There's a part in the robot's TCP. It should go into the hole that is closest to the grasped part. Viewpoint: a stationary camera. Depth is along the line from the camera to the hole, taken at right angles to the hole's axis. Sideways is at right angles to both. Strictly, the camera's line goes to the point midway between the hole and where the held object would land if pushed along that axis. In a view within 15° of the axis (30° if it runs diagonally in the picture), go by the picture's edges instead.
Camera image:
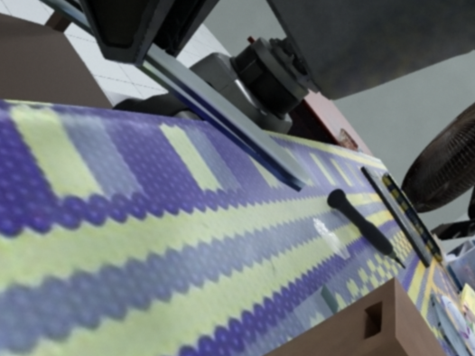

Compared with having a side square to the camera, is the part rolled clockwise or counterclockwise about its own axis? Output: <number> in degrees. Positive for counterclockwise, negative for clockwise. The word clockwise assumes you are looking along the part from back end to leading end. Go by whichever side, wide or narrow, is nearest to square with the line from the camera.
-14
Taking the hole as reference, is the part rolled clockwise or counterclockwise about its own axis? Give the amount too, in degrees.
counterclockwise, 2°
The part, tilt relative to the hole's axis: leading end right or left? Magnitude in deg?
right, 9°
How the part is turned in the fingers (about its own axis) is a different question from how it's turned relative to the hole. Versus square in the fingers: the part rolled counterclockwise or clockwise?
counterclockwise
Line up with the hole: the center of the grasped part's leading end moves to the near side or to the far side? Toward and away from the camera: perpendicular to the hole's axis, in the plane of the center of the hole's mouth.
far side
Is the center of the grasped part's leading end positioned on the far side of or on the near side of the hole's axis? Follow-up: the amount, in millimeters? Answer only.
near side, 8.0 mm
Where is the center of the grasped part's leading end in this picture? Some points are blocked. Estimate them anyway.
[304, 184]
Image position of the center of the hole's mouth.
[371, 319]
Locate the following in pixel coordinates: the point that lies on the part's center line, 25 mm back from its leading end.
[189, 88]
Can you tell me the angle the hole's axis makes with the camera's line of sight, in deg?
68°
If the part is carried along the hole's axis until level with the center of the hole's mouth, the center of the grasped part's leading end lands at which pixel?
[403, 317]
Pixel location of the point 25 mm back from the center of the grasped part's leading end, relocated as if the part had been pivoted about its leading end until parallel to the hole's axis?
[206, 70]
